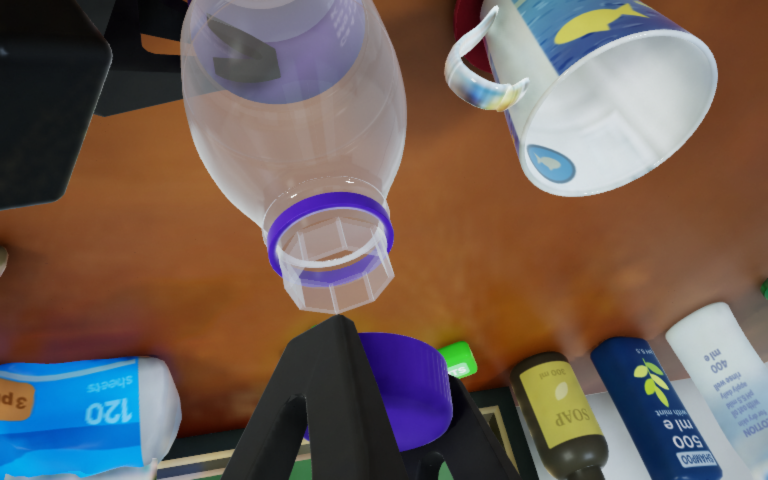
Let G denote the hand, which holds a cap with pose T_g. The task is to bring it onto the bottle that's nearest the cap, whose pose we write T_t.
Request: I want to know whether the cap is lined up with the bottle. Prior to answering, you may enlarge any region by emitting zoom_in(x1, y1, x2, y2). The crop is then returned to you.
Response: zoom_in(220, 170, 490, 440)
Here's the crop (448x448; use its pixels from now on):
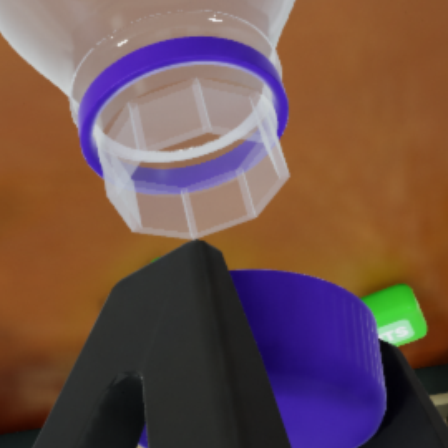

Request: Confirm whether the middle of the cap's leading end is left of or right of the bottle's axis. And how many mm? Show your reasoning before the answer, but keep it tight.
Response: Leading end at [251, 333], bottle at [200, 186]
Gap along the axis ≈ 22.8 mm
Pushed straight on, it lands at [214, 182]
Its miss has a component of 15.2 px right
Scale that way ≈ 7.59 px/mm
Offset = 15.2 / 7.59 = 2.0 mm
Answer: Right, 2.0 mm
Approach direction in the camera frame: [-0.23, -0.74, 0.63]
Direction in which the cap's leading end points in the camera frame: [-0.02, -0.77, 0.64]
